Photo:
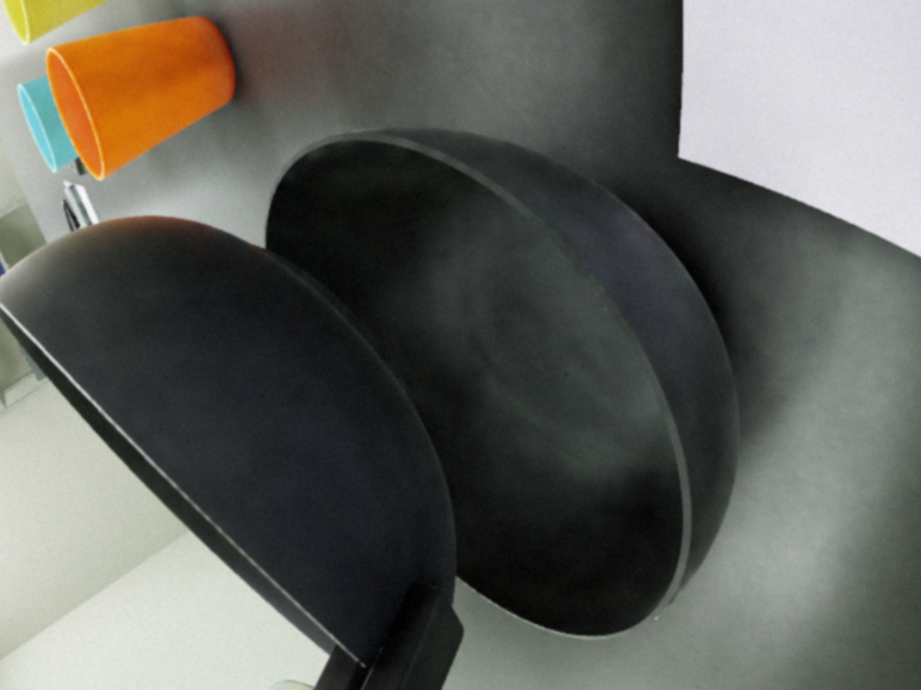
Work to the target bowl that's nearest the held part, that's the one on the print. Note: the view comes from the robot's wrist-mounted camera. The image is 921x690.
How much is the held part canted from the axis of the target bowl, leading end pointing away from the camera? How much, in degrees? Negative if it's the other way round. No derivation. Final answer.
1
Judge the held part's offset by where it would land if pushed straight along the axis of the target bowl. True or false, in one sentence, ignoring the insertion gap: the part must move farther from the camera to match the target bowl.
False, it must not move farther from the camera.
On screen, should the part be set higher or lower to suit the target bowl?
lower
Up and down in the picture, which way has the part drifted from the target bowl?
Up
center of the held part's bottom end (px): [306, 358]
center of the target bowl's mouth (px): [434, 418]
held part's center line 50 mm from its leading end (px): [196, 468]
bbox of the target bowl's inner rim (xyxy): [275, 143, 683, 634]
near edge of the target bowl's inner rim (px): [634, 343]
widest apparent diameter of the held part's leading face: 288 px
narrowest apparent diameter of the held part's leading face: 108 px
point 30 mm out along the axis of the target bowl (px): [355, 474]
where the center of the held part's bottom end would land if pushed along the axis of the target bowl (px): [342, 337]
